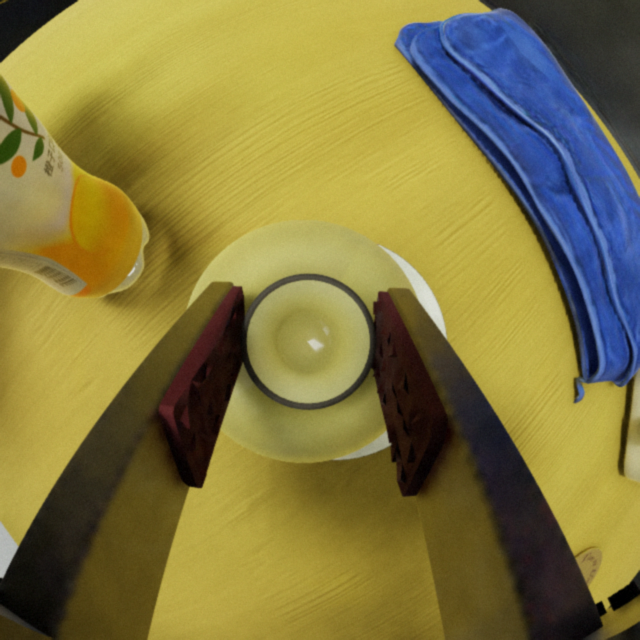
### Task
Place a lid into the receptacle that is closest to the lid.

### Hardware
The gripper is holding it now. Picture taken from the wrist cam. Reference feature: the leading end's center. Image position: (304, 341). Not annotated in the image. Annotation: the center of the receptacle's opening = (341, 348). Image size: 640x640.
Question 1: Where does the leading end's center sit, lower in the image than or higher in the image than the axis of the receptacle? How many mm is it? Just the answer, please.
3 mm higher

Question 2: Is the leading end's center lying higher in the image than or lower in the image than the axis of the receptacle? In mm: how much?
3 mm higher
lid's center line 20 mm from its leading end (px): (307, 341)
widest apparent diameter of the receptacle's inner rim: 216 px
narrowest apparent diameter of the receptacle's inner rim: 213 px
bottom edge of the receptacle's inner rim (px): (340, 456)
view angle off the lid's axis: 1°
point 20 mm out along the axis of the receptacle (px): (350, 349)
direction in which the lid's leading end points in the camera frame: [-0.07, 0.06, 1.00]

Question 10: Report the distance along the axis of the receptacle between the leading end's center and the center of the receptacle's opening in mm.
Can't tell exactly from nearly end-on: probably 22 to 35 mm. A side view would help.
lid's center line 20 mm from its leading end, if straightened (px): (307, 341)
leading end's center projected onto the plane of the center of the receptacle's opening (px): (303, 341)
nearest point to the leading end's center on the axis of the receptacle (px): (354, 350)
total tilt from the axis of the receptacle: 0°
